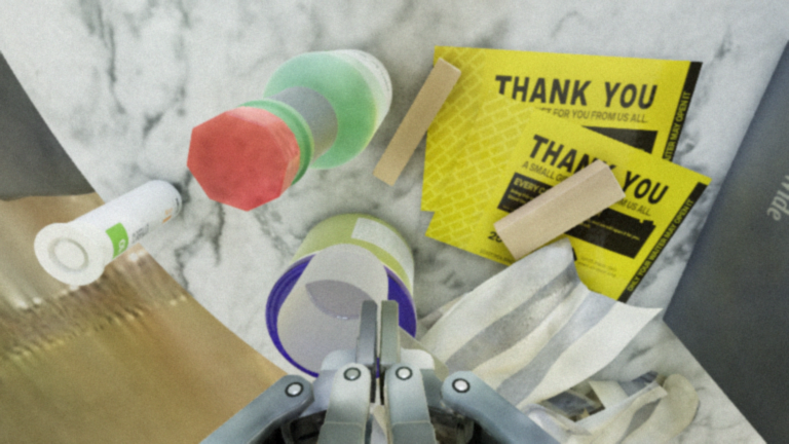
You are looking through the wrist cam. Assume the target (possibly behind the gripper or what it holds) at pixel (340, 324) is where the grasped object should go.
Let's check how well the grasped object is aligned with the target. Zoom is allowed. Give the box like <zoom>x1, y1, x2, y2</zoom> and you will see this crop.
<zoom>170, 44, 570, 444</zoom>
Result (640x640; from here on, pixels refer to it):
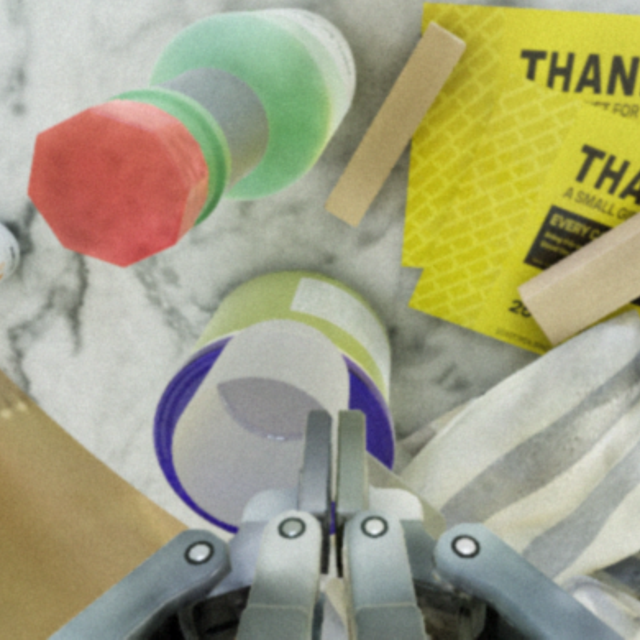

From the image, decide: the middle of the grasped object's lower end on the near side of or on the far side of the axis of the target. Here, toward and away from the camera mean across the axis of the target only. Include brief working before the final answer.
Leading end at (283,379), target at (272,448)
Gap along the axis ≈ 6.4 mm
Pushed straight on, it lands at (286,370)
Its miss has a component of 79.0 px to the near side
Scale that way ≈ 2.45 px/mm
Offset = 79.0 / 2.45 = 32.2 mm
Final answer: Near side

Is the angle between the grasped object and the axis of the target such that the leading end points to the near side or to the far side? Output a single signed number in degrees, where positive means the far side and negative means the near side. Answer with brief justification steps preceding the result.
Leading end at (283,379)
30 mm back along its center line: (268,424)
If it were straight, that would be at (266,432)
The difference has a component of 8.3 px to the near side
At about 2.91 px/mm, that's 8.3 / 2.91 = 2.9 mm
Its tail end leans asin(2.9 / 30) = 6° that way, so its leading end points to the far side
Final answer: +6

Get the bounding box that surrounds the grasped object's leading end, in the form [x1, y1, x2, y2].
[217, 317, 348, 438]

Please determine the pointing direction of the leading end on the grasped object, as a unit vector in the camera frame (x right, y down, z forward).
[0.03, -0.29, 0.96]

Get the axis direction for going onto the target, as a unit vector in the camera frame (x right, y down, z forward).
[0.05, -0.38, 0.92]
